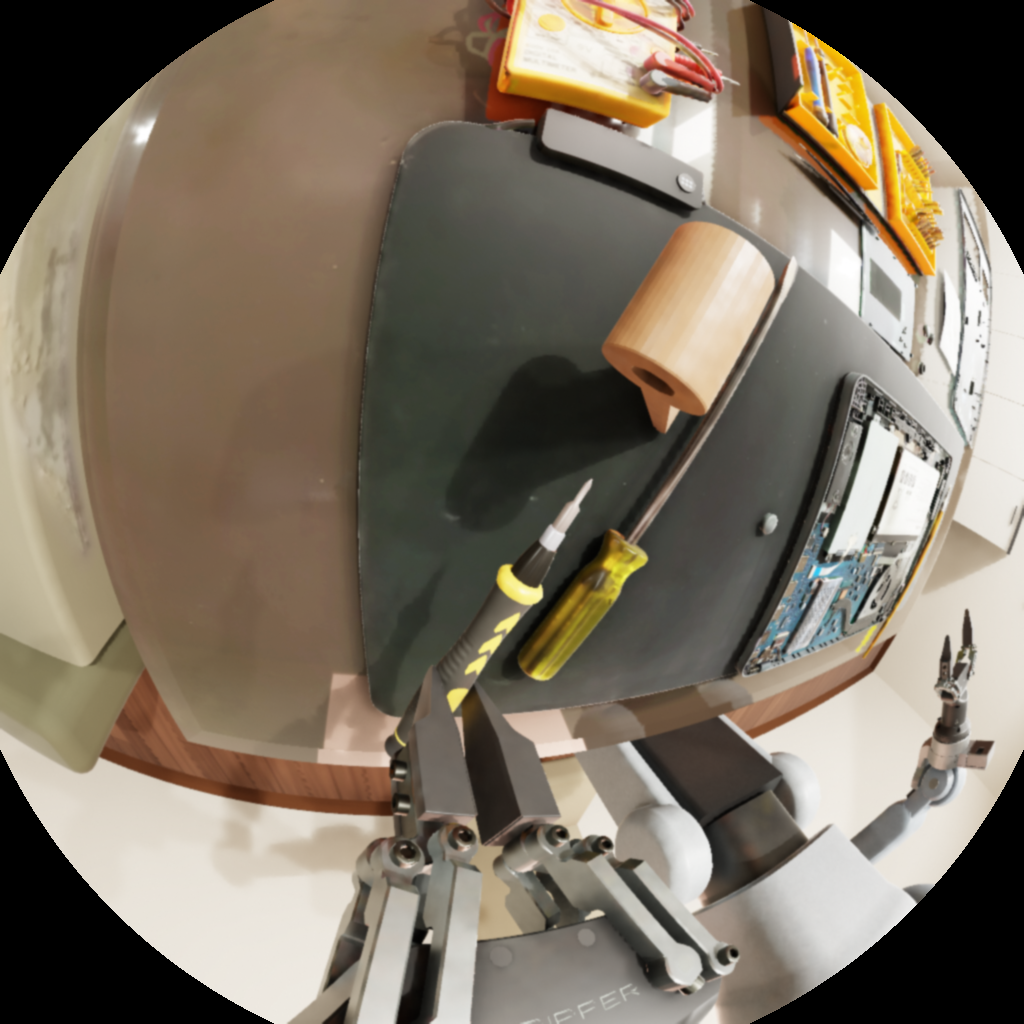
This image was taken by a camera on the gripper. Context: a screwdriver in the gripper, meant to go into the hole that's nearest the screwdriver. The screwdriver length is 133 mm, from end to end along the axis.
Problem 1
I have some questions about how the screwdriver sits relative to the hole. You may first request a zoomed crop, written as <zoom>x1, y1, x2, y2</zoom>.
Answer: <zoom>470, 300, 740, 570</zoom>
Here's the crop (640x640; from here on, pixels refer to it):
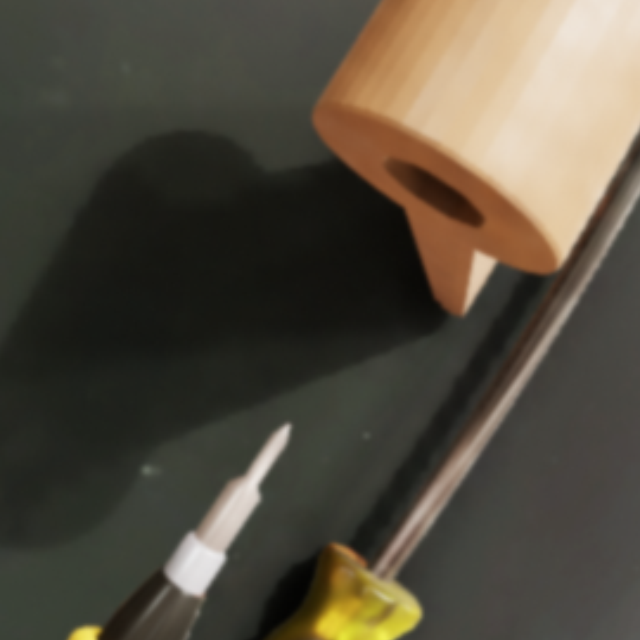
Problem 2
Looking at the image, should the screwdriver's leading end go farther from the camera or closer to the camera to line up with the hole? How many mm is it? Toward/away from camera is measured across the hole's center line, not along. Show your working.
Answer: Leading end at (288, 424), hole at (434, 192)
Gap along the axis ≈ 31.4 mm
Pushed straight in, it lands at (436, 189)
Its miss has a component of 3.8 px closer to the camera
Scale that way ≈ 2.08 px/mm
Offset = 3.8 / 2.08 = 1.8 mm
Answer: 1.8 mm farther
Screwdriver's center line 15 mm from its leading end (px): (215, 533)
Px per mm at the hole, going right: 8.9
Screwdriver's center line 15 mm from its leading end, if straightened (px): (216, 534)
